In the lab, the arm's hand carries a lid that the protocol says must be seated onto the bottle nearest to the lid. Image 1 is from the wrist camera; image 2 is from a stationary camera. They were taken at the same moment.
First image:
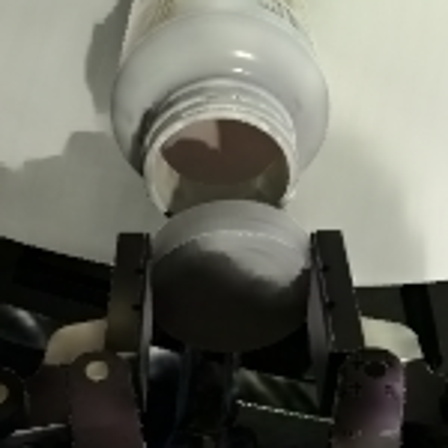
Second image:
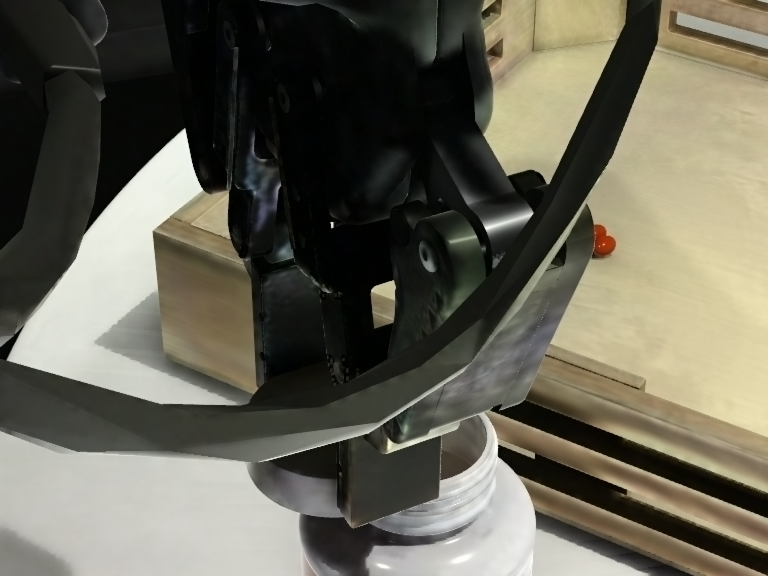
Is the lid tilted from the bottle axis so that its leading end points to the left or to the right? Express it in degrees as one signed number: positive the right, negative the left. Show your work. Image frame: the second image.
Leading end at (335, 454)
10 mm back along its center line: (334, 420)
If it were straight, that would be at (334, 420)
The difference has a component of 0.2 px to the right
At about 4.6 px/mm, that's 0.2 / 4.6 = 0.0 mm
Its back end leans asin(0.0 / 10) = 0° that way
Answer: 0

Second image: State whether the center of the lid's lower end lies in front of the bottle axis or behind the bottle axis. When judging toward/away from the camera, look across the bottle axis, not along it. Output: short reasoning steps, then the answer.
The second image: leading end at (335, 454), bottle at (418, 435)
The first image: leading end at (230, 264), bottle at (220, 176)
Let g be the gap along the axis, d the offset away from the second image's camera, and s the offset to the right in the second image
s ≈ -18.6 mm
In the second image it looks -4.5 mm out along the axis: 0.75 g + 0.66 d + 0.02 s = -4.5
In the first image it looks 2.5 mm across the axis (right is positive): -0.89 d + 0.45 s = 2.5
Solving: g = 5.2 mm, d = -12.2 mm
Answer: in front

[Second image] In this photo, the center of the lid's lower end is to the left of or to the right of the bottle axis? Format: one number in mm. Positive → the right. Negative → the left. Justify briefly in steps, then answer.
Leading end at (335, 454), bottle at (418, 435)
Gap along the axis ≈ 5.3 mm
Pushed straight on, it lands at (336, 471)
Its miss has a component of 82.3 px to the left
Scale that way ≈ 4.43 px/mm
Offset = 82.3 / 4.43 = 18.6 mm
Answer: -18.6
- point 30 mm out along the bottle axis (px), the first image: (220, 267)
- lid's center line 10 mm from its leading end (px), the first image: (231, 293)
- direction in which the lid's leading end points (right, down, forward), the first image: [0.06, -0.47, 0.88]
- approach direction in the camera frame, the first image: [0.07, -0.47, 0.88]
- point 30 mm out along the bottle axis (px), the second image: (419, 331)
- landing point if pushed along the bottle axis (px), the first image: (230, 249)
